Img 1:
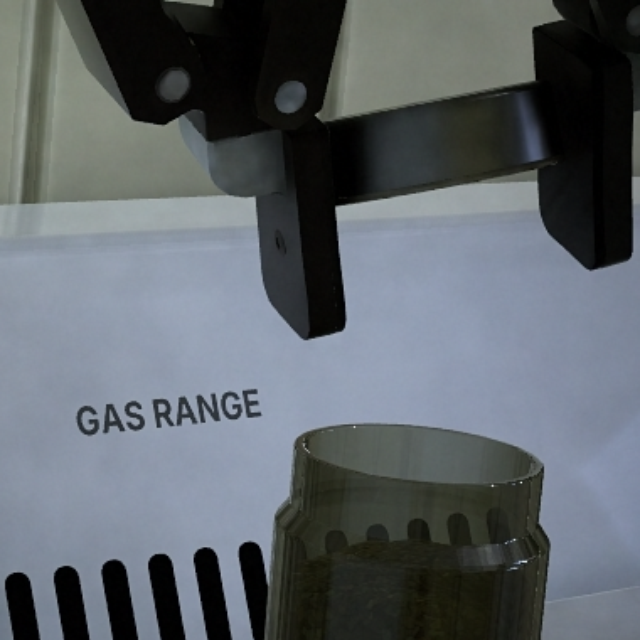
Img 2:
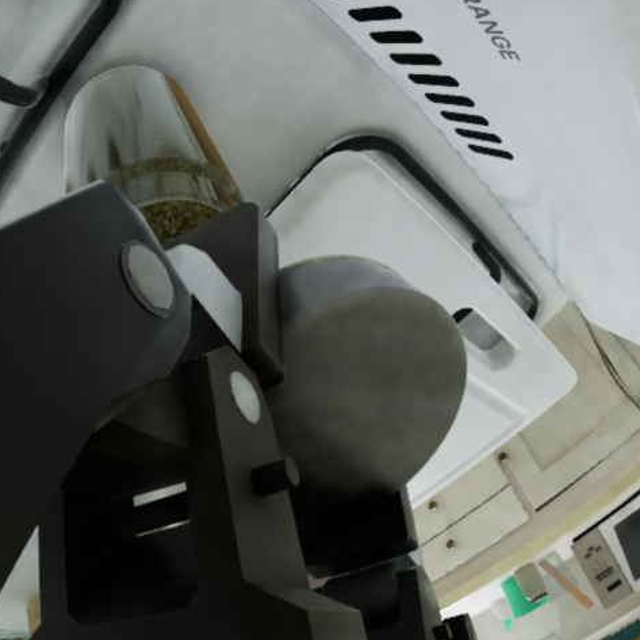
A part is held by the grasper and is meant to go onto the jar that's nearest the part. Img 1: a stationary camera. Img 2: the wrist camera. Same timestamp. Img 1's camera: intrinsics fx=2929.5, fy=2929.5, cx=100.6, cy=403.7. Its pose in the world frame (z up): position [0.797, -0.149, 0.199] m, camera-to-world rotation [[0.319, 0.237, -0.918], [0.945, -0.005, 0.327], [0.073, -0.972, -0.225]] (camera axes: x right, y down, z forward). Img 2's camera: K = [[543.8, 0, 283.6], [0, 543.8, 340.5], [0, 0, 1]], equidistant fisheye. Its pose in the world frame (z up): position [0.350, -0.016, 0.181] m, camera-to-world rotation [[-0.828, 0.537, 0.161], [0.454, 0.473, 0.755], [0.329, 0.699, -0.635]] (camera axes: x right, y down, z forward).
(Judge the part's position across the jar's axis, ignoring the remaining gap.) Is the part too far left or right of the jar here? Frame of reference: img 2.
right
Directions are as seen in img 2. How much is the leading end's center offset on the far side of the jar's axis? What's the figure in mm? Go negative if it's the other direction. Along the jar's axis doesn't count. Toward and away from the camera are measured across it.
0
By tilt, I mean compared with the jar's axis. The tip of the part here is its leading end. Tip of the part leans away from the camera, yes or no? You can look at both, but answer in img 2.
Yes
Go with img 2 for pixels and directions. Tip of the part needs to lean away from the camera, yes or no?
No
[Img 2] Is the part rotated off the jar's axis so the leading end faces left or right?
Left
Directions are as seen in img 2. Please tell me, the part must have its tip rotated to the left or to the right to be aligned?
To the right.
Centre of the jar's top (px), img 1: (419, 452)
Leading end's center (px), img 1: (428, 185)
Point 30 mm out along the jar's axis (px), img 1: (437, 270)
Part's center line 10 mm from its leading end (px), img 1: (417, 125)
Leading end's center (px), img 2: (315, 381)
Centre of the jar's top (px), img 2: (169, 273)
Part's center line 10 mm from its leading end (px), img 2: (343, 414)
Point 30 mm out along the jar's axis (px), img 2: (200, 375)
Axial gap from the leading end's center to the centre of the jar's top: 41 mm
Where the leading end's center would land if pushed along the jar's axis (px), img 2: (247, 242)
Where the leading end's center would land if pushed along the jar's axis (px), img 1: (404, 426)
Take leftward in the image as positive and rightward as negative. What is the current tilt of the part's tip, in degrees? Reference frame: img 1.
-16°
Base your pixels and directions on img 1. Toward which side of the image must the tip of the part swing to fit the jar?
Left
